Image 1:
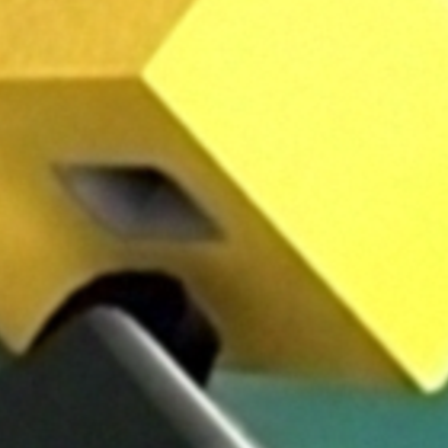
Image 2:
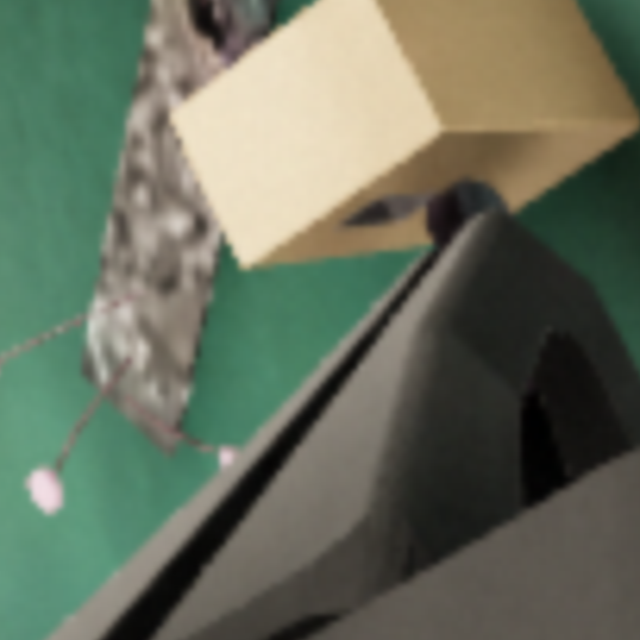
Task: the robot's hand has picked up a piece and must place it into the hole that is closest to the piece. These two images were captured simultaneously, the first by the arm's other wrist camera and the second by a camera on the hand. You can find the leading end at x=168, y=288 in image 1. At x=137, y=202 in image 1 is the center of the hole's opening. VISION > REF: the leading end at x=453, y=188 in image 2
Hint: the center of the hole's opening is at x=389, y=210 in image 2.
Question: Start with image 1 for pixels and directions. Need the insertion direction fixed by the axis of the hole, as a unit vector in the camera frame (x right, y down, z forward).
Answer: [0.58, -0.74, 0.33]
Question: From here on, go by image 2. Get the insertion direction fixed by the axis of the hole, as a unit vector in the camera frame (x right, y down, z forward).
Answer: [-0.45, -0.82, 0.36]
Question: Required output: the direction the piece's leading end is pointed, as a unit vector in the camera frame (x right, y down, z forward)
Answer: [-0.44, -0.79, 0.43]
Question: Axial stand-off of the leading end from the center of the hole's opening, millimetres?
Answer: 1.1 mm
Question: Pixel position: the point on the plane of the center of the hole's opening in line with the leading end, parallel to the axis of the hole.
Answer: x=447, y=178
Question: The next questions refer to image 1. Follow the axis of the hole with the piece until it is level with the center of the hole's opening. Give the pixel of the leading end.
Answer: x=180, y=273
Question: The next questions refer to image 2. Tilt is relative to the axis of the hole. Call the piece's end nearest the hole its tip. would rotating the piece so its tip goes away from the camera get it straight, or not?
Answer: no
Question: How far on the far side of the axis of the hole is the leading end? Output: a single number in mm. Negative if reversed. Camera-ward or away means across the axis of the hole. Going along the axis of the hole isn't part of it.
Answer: -0.8
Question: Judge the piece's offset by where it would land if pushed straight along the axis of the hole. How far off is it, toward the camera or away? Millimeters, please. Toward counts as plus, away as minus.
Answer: +0.8 mm
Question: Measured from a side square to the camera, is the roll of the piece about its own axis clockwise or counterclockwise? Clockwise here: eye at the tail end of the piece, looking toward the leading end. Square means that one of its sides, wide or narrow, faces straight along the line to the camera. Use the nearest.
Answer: Counterclockwise
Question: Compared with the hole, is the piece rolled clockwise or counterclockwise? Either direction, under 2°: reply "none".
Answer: Clockwise
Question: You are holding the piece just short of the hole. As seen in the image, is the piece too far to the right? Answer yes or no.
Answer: Yes
